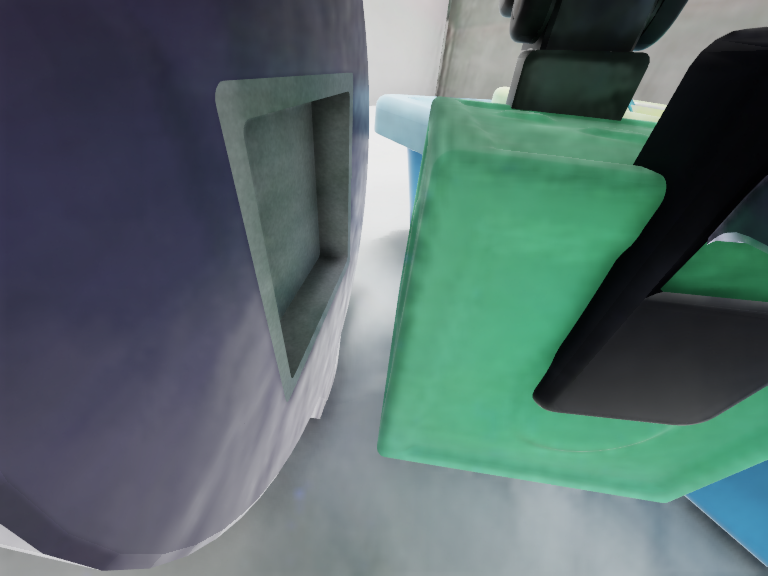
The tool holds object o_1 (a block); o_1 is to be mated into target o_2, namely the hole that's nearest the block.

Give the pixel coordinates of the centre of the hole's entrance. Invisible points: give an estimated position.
(322, 227)
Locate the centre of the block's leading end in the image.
(405, 262)
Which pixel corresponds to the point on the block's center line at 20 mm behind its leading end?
(502, 277)
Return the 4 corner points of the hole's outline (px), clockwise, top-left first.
(240, 120), (349, 91), (347, 259), (291, 381)
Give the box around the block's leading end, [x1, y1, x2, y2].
[373, 94, 434, 457]
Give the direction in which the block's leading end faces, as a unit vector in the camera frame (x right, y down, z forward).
[-0.99, -0.16, 0.04]
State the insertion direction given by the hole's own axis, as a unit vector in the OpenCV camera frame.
[-0.99, -0.16, 0.06]
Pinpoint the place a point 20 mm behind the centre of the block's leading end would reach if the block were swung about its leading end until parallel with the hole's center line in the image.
(503, 277)
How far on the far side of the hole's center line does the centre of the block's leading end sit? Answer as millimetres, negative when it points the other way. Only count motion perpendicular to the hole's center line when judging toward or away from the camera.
-16
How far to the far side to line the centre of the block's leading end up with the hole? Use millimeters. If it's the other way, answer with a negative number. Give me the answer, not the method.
16
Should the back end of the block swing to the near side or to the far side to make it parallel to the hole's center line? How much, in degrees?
1° to the near side
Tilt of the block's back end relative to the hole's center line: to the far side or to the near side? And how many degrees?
1° to the far side
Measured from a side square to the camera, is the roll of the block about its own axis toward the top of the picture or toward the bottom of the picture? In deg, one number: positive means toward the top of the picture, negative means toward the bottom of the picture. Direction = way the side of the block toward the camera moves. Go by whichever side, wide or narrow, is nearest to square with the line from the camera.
-33
